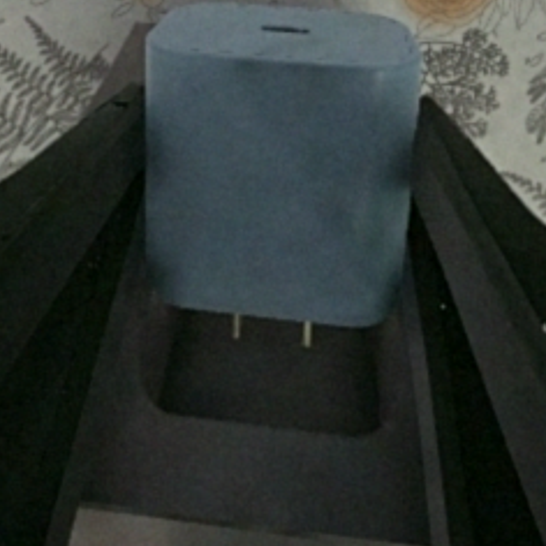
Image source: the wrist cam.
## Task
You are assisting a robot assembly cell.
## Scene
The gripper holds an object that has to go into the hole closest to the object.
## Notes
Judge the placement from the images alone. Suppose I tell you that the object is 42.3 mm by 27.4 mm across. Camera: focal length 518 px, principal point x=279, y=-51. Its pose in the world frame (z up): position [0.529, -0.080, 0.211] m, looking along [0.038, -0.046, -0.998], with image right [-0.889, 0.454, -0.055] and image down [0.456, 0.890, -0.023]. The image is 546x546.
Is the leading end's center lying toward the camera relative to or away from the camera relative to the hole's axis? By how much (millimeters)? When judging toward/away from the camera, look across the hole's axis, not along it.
Toward, 3 mm
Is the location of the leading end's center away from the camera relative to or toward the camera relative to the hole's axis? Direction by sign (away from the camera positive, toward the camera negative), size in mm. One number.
-3
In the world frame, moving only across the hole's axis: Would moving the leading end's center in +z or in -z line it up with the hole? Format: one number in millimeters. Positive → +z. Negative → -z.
-2
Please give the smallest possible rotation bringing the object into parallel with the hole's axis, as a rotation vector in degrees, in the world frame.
[-16, 9, 0]
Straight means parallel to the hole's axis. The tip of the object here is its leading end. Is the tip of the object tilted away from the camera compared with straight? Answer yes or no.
no
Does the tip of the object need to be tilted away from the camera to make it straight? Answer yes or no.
yes
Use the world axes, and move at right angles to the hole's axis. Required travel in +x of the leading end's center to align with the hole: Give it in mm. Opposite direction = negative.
-1
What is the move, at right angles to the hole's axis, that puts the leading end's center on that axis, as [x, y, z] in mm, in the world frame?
[-0.5, -1.2, -2.4]
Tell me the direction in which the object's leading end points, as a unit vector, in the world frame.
[0.49, 0.85, -0.19]
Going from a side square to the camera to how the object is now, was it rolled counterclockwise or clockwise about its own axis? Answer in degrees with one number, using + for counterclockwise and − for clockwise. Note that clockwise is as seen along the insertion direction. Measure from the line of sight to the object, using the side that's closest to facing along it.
-4
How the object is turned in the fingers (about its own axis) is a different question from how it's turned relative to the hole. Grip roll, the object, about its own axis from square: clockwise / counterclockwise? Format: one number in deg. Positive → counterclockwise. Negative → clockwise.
-1
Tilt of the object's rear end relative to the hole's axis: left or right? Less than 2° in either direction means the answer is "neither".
neither
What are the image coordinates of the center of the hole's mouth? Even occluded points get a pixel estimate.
x=272, y=316
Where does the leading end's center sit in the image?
x=271, y=330
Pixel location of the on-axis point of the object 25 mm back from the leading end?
x=277, y=207
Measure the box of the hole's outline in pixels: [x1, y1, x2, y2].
[136, 229, 402, 436]
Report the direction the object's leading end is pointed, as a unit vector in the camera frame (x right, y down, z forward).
[-0.04, 0.98, 0.17]
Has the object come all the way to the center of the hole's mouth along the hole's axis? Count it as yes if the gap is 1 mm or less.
Yes
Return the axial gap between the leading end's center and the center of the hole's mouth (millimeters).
1 mm
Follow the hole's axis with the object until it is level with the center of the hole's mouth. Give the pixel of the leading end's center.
x=271, y=333
